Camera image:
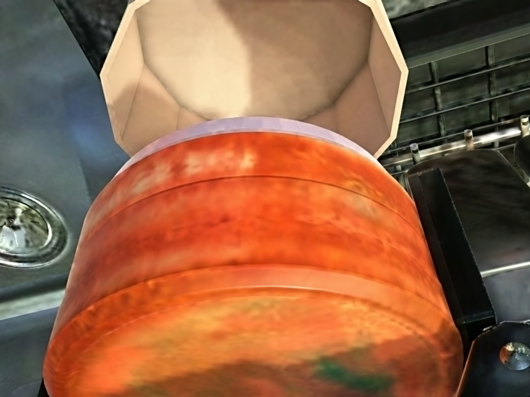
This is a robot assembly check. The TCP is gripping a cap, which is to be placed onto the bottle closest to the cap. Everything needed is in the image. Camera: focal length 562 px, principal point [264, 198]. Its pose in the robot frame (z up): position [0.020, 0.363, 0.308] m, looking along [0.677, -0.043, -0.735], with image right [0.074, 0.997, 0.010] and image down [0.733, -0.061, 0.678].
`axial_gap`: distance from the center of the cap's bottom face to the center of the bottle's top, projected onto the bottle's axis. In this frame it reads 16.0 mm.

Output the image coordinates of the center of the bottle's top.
[254, 107]

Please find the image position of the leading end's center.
[252, 235]

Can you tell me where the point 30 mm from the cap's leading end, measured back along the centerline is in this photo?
[256, 360]

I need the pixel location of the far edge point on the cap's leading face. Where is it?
[252, 318]

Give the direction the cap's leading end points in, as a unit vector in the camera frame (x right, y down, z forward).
[-0.04, -0.71, 0.70]

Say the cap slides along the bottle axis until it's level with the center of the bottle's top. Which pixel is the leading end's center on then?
[253, 188]

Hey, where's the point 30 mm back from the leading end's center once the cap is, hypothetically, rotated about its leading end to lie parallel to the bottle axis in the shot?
[252, 355]

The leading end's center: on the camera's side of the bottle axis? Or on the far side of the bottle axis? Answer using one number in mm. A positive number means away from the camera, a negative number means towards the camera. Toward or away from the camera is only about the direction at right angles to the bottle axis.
23.2

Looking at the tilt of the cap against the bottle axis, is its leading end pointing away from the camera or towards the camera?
towards

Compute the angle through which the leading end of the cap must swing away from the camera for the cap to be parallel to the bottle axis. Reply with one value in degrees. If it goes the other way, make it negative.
3

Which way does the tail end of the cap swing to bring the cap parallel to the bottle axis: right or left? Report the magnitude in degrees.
left, 2°

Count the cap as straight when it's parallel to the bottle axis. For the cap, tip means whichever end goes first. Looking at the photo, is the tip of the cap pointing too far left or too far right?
It's pointing too far left.

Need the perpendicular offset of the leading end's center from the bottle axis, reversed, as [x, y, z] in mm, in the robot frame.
[-23.1, 2.2, 0.0]

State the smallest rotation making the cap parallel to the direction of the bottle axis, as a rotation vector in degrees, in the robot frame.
[1, -3, 0]

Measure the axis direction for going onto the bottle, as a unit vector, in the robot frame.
[0.00, 0.00, -1.00]

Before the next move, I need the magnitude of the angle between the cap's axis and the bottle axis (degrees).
3°
